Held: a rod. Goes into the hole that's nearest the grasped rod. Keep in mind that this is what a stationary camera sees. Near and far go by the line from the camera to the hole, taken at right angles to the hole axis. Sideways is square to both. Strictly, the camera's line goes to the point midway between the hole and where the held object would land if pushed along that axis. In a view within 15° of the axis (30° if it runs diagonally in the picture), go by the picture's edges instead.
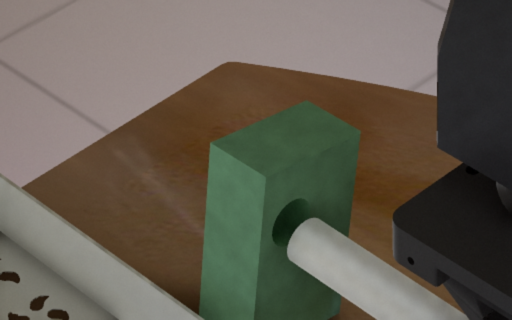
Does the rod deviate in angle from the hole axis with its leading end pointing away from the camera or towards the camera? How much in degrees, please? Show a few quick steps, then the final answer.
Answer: Leading end at [305, 240]
30 mm back along its center line: [369, 282]
If it were straight, that would be at [369, 281]
The difference has a component of 0.4 px away from the camera
At about 1.55 px/mm, that's 0.4 / 1.55 = 0.3 mm
Its rear end leans asin(0.3 / 30) = 1° that way, so its leading end points towards the camera
Answer: Towards, 1°

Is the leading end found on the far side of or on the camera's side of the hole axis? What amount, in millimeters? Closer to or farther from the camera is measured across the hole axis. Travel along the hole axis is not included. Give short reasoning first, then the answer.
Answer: Leading end at [305, 240], hole at [291, 222]
Gap along the axis ≈ 4.2 mm
Pushed straight in, it lands at [296, 234]
Its miss has a component of 10.6 px away from the camera
Scale that way ≈ 1.63 px/mm
Offset = 10.6 / 1.63 = 6.5 mm
Answer: Far side, 6.5 mm

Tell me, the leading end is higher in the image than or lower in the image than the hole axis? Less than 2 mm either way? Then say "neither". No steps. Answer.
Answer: Lower
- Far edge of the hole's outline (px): [303, 230]
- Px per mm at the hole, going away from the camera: 1.6
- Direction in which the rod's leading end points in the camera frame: [-0.69, -0.44, 0.58]
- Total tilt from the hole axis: 1°
